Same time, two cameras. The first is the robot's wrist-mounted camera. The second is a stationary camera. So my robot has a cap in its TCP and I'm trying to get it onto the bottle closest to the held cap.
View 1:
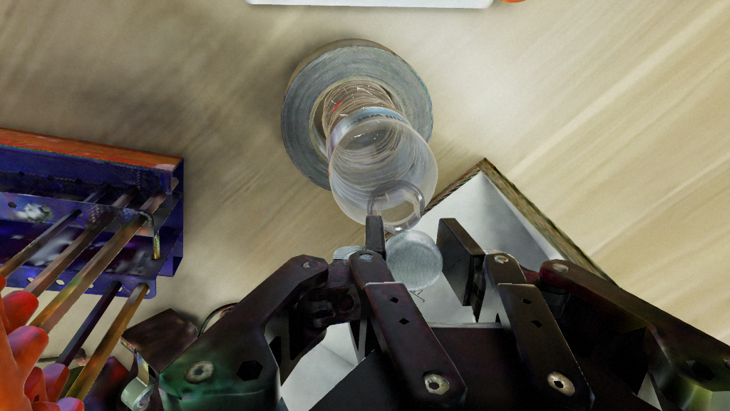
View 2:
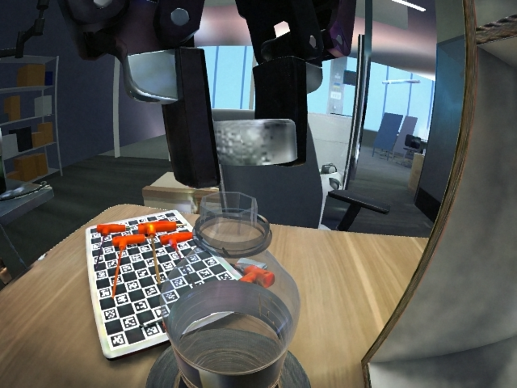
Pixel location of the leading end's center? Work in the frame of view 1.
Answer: (409, 255)
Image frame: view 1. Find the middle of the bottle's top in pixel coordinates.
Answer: (399, 215)
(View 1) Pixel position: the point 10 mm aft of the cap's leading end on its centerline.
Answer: (413, 267)
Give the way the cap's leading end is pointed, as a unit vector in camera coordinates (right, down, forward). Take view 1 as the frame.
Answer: [-0.07, -0.39, 0.92]
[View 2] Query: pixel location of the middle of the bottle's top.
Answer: (228, 201)
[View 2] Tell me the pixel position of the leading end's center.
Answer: (253, 157)
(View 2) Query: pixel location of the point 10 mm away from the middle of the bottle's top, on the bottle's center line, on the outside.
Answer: (229, 174)
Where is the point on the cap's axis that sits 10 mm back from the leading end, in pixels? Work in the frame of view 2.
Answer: (252, 124)
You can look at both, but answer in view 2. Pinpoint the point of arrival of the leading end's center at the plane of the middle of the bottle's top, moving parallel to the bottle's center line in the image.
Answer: (249, 211)
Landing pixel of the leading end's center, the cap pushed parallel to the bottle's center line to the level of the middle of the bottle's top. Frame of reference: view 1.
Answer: (401, 233)
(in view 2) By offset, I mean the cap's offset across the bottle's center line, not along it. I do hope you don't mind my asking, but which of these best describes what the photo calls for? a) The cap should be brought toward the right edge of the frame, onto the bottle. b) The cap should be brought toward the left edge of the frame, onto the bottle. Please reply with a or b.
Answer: b
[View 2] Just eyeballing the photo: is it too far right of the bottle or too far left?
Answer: It's too far right.
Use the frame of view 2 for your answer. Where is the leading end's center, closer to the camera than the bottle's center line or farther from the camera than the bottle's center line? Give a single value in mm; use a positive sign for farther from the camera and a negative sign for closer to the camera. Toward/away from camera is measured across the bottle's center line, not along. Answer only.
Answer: -7
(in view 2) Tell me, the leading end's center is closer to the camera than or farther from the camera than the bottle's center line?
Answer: closer
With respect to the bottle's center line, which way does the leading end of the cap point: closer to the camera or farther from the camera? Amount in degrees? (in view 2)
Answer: 3° closer
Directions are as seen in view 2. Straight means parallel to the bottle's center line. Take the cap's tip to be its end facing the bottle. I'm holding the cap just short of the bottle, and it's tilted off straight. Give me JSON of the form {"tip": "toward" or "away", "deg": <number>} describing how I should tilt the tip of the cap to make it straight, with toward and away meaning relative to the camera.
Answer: {"tip": "away", "deg": 3}
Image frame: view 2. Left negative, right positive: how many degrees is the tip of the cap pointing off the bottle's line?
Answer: 6°
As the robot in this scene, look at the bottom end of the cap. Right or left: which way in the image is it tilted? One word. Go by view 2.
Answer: right
